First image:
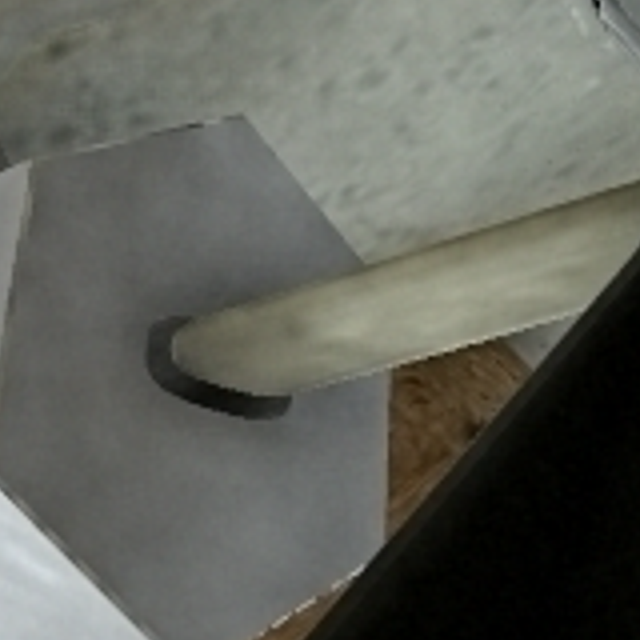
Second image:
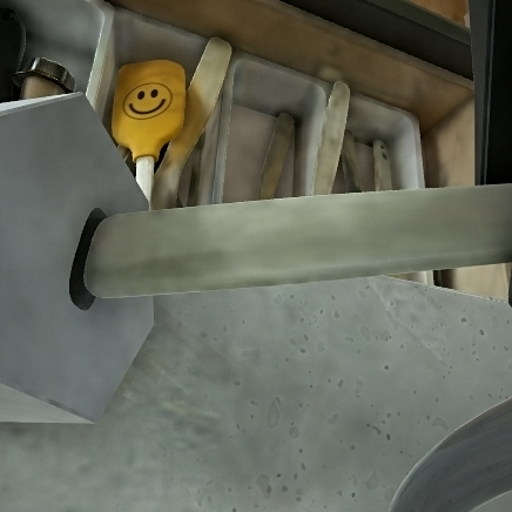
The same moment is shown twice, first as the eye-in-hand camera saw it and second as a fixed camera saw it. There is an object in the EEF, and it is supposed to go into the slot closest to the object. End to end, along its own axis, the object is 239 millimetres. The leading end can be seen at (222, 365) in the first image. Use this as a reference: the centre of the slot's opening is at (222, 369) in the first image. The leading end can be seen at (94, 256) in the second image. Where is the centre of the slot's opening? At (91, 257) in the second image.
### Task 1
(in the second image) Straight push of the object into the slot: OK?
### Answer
Yes. It's lined up and straight, so slide it straight in.
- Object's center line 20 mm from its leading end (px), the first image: (351, 326)
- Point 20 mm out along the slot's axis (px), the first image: (354, 329)
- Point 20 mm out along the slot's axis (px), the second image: (191, 251)
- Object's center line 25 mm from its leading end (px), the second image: (219, 245)
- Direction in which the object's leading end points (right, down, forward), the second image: [-0.98, 0.07, 0.18]
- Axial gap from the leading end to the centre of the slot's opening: 0.3 mm
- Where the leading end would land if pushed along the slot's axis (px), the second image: (93, 256)
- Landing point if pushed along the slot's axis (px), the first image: (220, 366)
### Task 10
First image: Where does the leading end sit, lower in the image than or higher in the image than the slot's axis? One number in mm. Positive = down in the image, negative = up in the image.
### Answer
-0.4
